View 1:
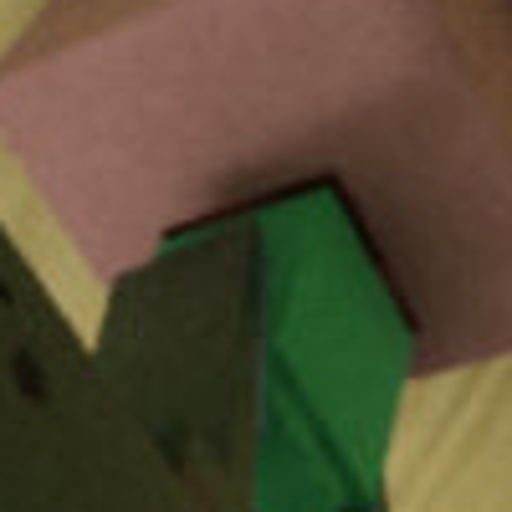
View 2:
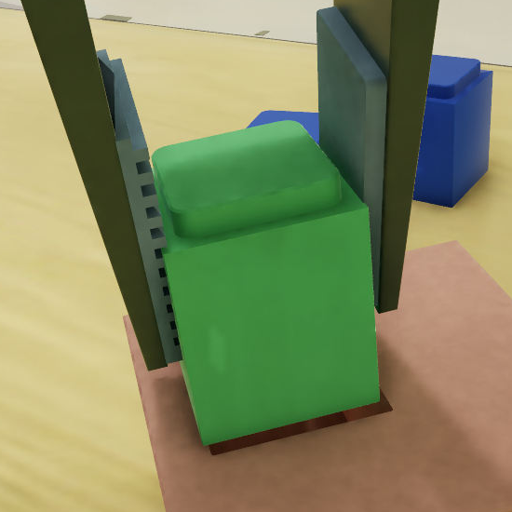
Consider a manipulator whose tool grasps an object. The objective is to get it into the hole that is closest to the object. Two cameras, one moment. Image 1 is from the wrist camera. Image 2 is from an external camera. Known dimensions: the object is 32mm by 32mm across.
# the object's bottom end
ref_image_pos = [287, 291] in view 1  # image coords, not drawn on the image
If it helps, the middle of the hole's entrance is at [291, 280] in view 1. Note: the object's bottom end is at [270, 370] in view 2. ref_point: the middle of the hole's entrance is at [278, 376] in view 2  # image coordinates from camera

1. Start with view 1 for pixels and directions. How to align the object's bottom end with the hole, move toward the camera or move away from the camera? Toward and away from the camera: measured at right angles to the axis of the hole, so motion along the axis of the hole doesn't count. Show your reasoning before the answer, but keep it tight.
View 1: leading end at [287, 291], hole at [291, 280]
View 2: leading end at [270, 370], hole at [278, 376]
Let g be the gap along the axis, d the offset away from view 1's camera, and s the offset to the right in view 1
s ≈ 0.0 mm
In view 1 it looks 1.8 mm out along the axis: 0.61 g + 0.79 d = 1.8
In view 2 it looks -1.4 mm across the axis (right is positive): -0.85 d - 0.53 s = -1.4
Solving: g = 0.8 mm, d = 1.6 mm
So: Toward
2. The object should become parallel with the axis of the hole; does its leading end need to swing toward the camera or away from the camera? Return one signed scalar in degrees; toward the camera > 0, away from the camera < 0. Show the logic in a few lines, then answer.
If it were straight, the object would be seen about 38° from end-on
It's seen about 39° from end-on
Its tail end leans 39 - 38 = 1° away from the camera, so its leading end points toward the camera
So: -1
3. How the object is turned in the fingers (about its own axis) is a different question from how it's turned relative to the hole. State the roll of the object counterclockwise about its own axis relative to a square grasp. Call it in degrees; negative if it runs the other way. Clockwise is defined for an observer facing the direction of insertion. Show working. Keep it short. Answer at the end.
Across its leading end, its midline runs from [205, 314] to [374, 265]
Square in the fingers, that would run from [205, 314] to [374, 266]
So it's rolled about 0°
So: 0
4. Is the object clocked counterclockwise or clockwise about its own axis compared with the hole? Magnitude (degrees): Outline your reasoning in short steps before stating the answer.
Across its leading end, its midline runs from [205, 314] to [374, 265]
Matched to the hole, that would run from [206, 315] to [373, 264]
So it's rolled about 1° clockwise
So: 1° clockwise
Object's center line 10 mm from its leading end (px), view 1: [273, 328]
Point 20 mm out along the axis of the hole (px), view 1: [264, 355]
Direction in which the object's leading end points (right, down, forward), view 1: [0.25, -0.64, 0.72]
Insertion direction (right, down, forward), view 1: [0.24, -0.63, 0.74]
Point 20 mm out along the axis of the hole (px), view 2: [268, 288]
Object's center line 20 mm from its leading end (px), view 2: [257, 282]
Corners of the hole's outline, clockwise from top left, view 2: [178, 346], [333, 310], [393, 410], [211, 456]
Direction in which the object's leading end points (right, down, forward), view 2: [0.14, 0.83, 0.54]
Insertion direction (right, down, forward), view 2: [0.12, 0.83, 0.55]
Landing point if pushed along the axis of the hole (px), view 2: [270, 374]
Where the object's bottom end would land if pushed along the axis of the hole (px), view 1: [288, 288]
